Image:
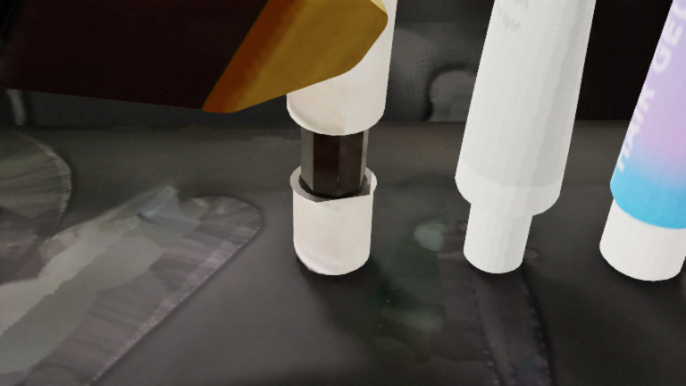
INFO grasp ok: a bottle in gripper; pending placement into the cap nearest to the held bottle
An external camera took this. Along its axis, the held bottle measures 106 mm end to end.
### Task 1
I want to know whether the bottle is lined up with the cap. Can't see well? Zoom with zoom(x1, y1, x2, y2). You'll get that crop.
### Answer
zoom(250, 10, 480, 240)
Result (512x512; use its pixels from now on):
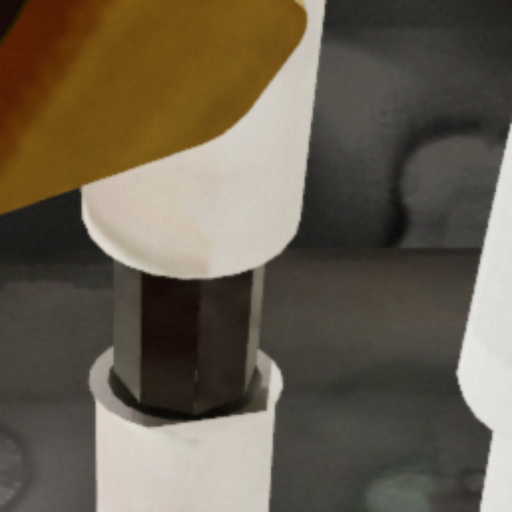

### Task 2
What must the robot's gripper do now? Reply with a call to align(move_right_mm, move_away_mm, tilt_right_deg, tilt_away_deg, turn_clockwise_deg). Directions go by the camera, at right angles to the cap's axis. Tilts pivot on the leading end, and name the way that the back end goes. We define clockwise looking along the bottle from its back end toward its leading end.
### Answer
align(0.0, 0.0, 0, 9, 0)
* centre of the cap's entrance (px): (185, 379)
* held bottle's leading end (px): (185, 366)
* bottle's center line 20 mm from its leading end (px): (189, 231)
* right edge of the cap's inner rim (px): (262, 382)
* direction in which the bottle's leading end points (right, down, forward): [-0.03, 0.74, 0.67]
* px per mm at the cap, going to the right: 8.2
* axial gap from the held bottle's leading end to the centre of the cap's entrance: 1.9 mm
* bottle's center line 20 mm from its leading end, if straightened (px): (191, 217)
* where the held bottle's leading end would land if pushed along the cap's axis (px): (185, 379)
